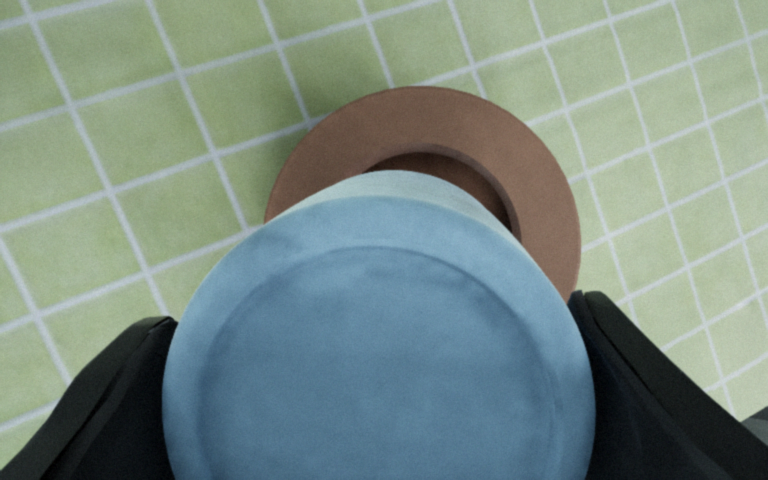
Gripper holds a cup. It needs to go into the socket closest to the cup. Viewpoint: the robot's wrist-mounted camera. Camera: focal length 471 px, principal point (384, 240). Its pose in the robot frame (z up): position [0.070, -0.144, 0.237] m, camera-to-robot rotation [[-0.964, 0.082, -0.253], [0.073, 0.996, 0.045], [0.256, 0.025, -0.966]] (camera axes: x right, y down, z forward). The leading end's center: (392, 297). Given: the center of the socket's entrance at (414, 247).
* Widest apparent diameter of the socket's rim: 209 px
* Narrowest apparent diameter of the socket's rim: 207 px
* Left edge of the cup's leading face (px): (267, 297)
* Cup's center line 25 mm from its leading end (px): (389, 317)
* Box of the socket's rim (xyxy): [312, 142, 521, 350]

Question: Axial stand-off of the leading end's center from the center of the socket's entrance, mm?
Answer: Hard to tell from nearly end-on: roughly 22 to 40 mm. A side view would help.
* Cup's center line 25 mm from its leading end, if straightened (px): (380, 314)
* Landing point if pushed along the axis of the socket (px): (404, 282)
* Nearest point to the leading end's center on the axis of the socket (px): (404, 253)

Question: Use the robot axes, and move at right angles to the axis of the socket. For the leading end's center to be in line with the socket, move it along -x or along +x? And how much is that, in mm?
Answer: -x, 4.3 mm

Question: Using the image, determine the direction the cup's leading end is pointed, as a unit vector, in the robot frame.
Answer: [-0.31, -0.02, -0.95]

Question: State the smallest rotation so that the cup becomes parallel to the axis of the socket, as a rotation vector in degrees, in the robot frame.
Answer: [2, 5, -1]

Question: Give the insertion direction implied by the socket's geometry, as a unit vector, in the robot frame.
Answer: [-0.39, 0.02, -0.92]

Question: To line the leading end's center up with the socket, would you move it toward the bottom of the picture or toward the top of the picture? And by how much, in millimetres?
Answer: Up, 13.3 mm

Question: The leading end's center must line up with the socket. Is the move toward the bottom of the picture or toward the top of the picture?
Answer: Up

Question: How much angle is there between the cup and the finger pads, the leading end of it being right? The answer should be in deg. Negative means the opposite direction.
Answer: +3

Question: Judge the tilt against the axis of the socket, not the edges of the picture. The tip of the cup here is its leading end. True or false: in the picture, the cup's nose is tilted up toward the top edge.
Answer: True

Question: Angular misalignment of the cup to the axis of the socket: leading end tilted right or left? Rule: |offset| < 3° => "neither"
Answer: Left
